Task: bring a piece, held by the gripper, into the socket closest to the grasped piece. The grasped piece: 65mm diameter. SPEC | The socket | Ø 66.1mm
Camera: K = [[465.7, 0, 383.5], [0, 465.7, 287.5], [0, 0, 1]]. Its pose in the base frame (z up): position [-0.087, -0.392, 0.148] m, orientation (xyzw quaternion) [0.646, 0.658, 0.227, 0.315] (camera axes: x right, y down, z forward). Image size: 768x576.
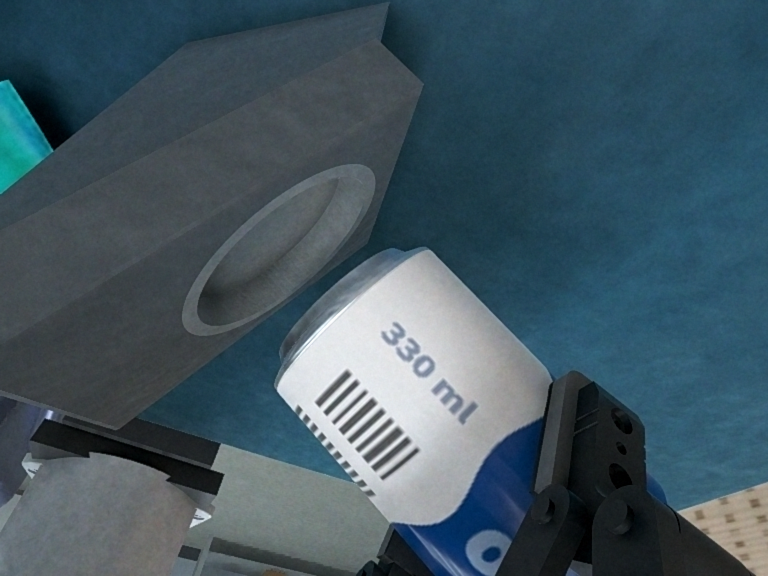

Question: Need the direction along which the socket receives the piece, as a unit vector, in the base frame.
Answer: [-0.42, -0.73, -0.54]

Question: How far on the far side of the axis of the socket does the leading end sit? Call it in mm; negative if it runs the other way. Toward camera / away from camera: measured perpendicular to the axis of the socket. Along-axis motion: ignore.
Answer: 4.4

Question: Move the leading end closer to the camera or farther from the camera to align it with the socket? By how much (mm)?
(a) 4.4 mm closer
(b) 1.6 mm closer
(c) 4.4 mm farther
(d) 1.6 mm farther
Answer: a

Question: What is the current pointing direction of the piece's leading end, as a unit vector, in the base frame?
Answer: [-0.42, -0.73, -0.53]

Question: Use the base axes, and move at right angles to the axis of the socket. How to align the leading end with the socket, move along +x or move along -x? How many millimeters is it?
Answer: -x, 2.8 mm

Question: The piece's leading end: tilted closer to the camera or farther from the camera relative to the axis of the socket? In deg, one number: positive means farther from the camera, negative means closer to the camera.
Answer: 0

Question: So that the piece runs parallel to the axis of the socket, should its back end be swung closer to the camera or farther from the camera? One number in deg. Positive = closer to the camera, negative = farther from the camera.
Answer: 0

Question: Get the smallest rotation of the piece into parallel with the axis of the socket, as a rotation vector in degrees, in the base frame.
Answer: [0, 0, 0]

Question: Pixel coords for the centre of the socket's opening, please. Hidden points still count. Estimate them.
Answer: (288, 255)

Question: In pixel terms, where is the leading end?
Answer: (340, 302)

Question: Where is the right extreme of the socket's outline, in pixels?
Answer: (364, 188)

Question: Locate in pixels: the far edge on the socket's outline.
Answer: (308, 276)

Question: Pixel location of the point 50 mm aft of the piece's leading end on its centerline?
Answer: (448, 420)

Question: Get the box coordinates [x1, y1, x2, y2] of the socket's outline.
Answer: [197, 177, 365, 325]

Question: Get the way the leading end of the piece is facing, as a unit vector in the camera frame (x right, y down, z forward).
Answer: [-0.68, -0.72, 0.15]

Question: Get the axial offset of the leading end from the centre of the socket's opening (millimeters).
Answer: 21.9 mm

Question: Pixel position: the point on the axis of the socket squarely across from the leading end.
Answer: (333, 305)

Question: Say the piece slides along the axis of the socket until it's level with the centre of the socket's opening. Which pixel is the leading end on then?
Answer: (296, 254)
